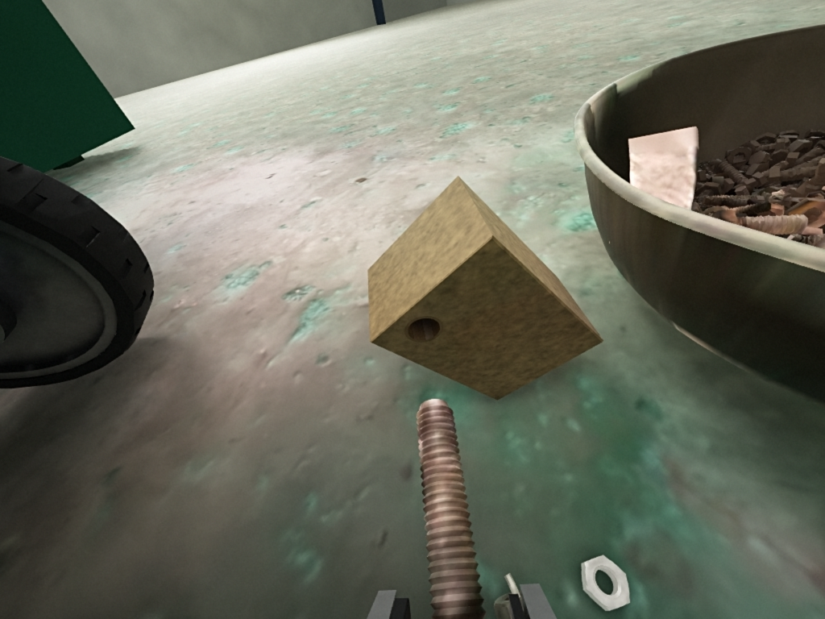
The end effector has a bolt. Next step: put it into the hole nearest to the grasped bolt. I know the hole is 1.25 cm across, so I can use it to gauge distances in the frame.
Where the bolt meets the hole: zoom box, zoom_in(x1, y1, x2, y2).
zoom_in(290, 260, 640, 610)
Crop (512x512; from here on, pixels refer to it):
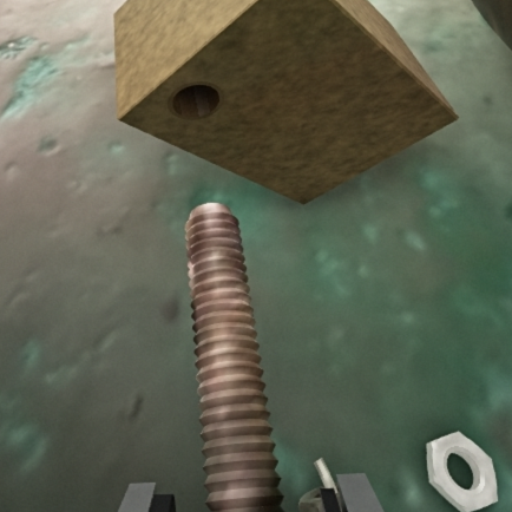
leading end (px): (210, 213)
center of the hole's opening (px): (196, 101)
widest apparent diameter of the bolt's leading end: 45 px
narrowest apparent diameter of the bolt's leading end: 22 px
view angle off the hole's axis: 49 degrees
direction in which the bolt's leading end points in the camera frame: [-0.06, -0.70, 0.71]
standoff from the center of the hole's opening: 29.5 mm
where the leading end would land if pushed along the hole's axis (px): (191, 111)
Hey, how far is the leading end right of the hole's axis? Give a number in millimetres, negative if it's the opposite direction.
-1.6
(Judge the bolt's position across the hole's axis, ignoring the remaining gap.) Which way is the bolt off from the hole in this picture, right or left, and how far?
Left, 1.6 mm
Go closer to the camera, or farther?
Closer.
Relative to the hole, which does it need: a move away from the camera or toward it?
toward
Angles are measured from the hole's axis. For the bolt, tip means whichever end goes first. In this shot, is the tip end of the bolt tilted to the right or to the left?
It's tilted to the right.
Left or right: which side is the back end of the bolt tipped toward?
Left
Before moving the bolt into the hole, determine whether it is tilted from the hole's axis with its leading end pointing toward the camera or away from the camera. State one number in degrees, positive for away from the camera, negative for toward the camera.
1
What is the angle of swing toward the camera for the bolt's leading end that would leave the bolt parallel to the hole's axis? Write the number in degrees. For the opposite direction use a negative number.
1
